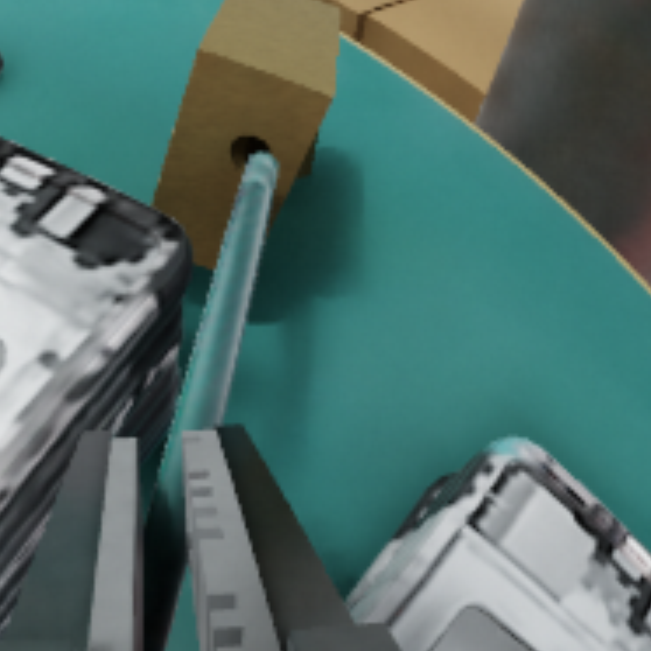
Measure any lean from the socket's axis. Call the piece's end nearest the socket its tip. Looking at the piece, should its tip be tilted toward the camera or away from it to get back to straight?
away

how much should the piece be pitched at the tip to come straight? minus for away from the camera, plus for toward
-6°

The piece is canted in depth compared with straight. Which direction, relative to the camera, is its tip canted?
Toward the camera

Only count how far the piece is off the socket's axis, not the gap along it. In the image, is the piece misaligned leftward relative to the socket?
No

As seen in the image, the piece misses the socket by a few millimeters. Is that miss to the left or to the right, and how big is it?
To the right, 2.6 mm

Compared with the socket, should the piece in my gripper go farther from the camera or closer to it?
It should go farther from the camera.

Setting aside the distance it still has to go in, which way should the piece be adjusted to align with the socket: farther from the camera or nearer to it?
Farther
